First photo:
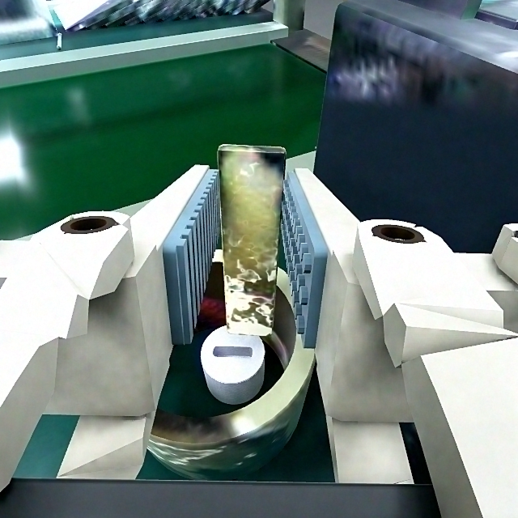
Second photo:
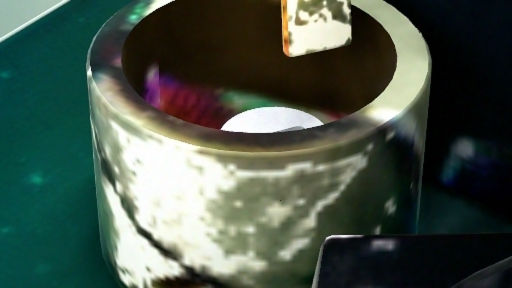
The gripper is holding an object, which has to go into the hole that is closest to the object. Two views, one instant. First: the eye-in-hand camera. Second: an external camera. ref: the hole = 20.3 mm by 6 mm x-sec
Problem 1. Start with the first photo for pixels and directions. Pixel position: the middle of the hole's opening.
[232, 351]
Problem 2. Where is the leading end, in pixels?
[249, 332]
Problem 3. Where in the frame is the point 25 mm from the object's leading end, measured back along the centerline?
[250, 290]
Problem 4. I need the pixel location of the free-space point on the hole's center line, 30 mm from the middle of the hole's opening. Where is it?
[229, 319]
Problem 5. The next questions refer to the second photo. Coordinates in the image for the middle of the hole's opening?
[274, 138]
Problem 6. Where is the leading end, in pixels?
[317, 50]
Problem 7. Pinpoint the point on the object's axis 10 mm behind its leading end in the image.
[316, 16]
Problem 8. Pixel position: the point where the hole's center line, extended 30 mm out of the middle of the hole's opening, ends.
[275, 49]
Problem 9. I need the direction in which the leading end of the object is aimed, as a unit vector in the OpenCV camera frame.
[0.04, 0.88, 0.47]
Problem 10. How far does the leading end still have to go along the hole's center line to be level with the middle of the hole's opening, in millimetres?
31.3 mm
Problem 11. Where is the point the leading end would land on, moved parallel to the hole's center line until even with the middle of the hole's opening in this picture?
[314, 143]
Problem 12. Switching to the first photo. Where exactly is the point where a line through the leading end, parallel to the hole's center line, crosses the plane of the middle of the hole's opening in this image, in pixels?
[250, 364]
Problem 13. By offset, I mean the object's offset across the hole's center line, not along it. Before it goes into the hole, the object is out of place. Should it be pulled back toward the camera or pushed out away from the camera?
Pushed out
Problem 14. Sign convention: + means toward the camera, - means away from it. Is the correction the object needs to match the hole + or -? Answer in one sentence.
The correction is -.
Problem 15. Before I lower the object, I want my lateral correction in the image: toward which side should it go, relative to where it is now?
The left.
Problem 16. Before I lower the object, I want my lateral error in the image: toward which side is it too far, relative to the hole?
The right.
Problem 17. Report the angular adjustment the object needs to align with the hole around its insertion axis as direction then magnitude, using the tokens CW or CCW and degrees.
CCW 2
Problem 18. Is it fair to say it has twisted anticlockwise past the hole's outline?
No
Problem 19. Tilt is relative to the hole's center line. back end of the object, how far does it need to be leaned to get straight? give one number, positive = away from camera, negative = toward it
-8°
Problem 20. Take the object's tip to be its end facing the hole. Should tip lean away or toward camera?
away
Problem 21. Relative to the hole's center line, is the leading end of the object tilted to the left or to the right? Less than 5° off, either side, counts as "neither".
neither
